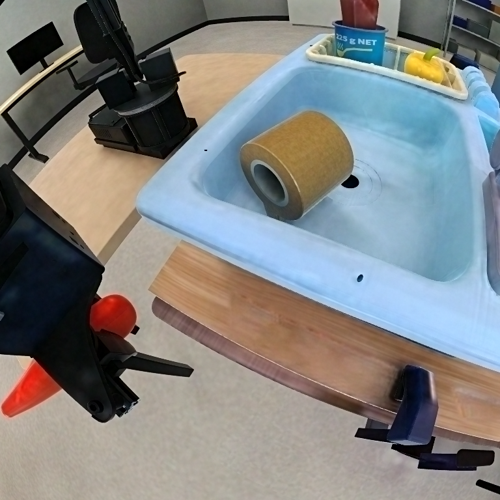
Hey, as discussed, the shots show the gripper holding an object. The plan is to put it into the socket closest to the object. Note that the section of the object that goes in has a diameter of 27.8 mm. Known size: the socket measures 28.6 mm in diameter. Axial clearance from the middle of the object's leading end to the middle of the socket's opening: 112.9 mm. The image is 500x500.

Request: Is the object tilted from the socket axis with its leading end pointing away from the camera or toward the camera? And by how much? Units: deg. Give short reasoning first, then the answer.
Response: If it were straight, the object would be seen about 106° from end-on
It's seen about 80° from end-on
Its back end leans 106 - 80 = 26° toward the camera, so its leading end points away from the camera
=> Away, 26 deg
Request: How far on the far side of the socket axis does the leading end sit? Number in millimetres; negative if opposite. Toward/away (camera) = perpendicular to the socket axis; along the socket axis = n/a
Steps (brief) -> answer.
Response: Leading end at (130, 303), socket at (268, 183)
Gap along the axis ≈ 112.9 mm
Pushed straight in, it lands at (268, 194)
Its miss has a component of 6.9 px away from the camera
Scale that way ≈ 0.63 px/mm
Offset = 6.9 / 0.63 = 11.0 mm
=> 11.0
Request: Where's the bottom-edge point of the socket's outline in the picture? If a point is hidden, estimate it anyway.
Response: (282, 202)
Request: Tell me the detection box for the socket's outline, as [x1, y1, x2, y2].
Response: [253, 164, 284, 202]
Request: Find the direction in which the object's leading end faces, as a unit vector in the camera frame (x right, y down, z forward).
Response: [0.59, -0.53, 0.61]
